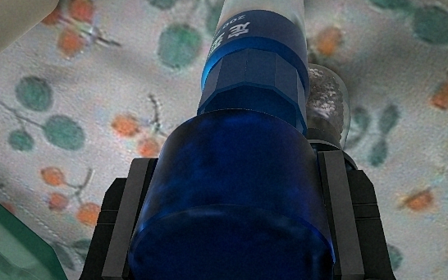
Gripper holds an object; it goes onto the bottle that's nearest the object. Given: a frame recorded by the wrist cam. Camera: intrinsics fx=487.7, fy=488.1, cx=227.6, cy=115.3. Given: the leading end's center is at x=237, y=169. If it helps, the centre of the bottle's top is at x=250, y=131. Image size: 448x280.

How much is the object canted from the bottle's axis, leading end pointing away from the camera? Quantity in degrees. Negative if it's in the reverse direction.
-7

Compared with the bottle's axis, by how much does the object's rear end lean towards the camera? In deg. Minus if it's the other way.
-7

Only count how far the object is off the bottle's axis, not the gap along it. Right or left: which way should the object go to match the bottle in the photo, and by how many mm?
Right, 2.5 mm

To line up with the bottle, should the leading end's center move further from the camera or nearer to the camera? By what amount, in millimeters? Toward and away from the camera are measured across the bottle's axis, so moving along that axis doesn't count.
10.4 mm further

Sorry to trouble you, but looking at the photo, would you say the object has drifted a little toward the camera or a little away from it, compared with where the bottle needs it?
toward
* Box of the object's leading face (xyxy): [159, 107, 316, 219]
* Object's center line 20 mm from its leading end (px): x=234, y=224
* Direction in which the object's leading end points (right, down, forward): [0.06, -0.63, 0.78]
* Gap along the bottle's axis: 36.5 mm
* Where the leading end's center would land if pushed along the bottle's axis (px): x=245, y=106
